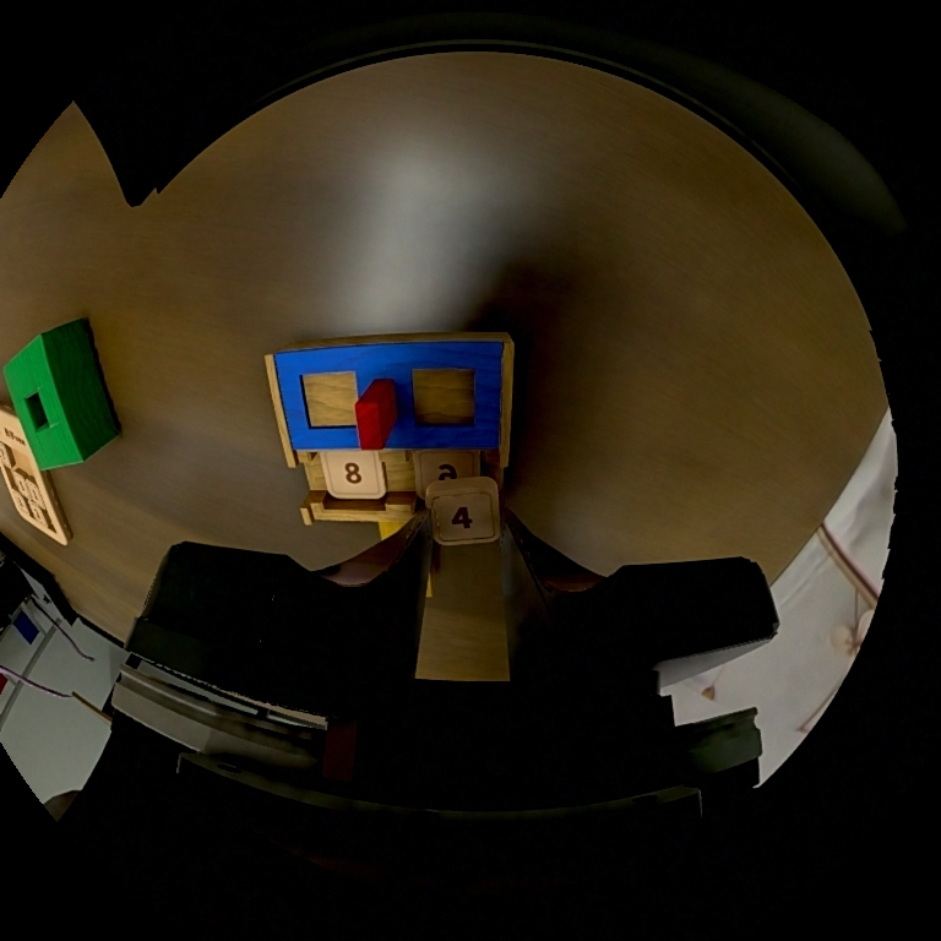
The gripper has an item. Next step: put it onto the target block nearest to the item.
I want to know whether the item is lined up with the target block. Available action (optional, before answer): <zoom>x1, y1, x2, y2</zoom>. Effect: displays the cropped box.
<zoom>350, 390, 550, 590</zoom>
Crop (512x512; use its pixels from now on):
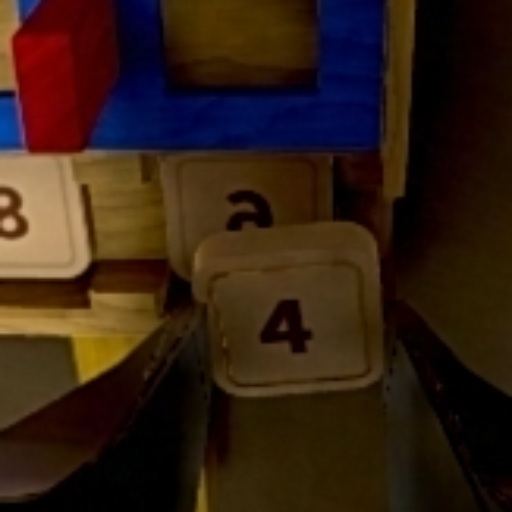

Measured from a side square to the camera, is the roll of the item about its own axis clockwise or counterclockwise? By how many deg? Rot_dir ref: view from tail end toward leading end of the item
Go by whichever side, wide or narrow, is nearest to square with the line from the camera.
counterclockwise, 9.1°

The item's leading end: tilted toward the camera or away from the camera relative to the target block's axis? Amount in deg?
toward, 0.1°

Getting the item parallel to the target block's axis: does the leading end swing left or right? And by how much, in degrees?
left, 0.8°

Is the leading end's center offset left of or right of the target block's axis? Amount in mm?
right, 8 mm

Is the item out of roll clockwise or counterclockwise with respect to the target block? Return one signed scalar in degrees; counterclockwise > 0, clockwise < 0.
+6.7

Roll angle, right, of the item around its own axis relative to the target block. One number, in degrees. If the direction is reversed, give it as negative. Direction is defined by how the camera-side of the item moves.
-6.7

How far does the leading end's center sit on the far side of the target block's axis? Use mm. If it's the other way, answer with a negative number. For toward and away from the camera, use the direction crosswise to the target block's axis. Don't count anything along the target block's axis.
+7

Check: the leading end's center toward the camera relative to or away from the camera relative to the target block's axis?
away
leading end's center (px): (292, 298)
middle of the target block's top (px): (248, 218)
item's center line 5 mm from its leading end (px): (292, 317)
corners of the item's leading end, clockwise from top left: (189, 233), (373, 215), (387, 357), (221, 371)
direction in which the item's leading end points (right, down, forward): [0.01, -0.52, 0.86]
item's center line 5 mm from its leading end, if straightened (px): (292, 317)
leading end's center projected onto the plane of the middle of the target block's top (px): (293, 254)
